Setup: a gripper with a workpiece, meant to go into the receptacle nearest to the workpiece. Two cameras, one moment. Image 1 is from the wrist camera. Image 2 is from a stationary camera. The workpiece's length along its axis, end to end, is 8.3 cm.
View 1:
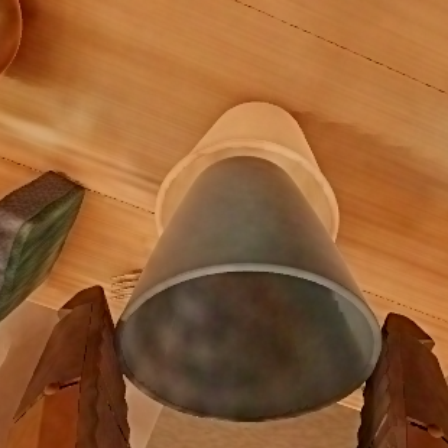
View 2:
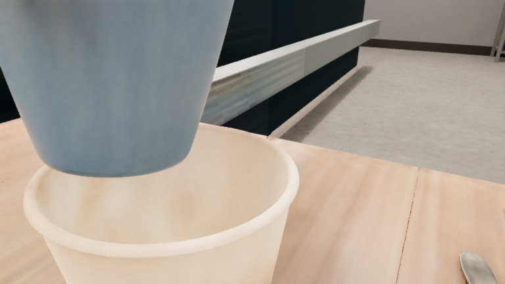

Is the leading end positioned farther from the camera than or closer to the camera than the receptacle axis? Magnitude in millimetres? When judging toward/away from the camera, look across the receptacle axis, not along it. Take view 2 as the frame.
farther, 7.1 mm

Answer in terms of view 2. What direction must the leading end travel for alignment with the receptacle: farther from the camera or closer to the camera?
closer

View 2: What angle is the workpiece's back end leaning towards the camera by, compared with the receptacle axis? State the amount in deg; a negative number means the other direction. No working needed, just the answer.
-3.1

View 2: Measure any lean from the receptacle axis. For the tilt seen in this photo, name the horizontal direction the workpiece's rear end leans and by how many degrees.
Right, 5.9°

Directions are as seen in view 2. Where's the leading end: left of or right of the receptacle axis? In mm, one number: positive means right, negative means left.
-16.6
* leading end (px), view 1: [243, 200]
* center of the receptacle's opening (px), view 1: [244, 227]
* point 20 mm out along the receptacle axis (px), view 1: [241, 253]
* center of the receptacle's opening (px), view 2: [170, 166]
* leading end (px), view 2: [119, 152]
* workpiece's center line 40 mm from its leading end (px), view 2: [116, 33]
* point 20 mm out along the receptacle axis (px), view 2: [165, 111]
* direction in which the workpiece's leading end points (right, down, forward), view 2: [-0.10, 0.95, 0.31]
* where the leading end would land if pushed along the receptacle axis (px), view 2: [120, 163]
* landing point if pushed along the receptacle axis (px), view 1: [244, 195]

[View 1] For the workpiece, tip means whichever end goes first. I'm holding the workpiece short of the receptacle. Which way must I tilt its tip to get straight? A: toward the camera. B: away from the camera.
B

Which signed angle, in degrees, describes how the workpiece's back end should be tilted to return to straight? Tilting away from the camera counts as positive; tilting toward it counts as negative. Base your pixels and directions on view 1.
-3.5°

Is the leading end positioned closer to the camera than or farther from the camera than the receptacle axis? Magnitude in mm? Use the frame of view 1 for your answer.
closer, 17.9 mm
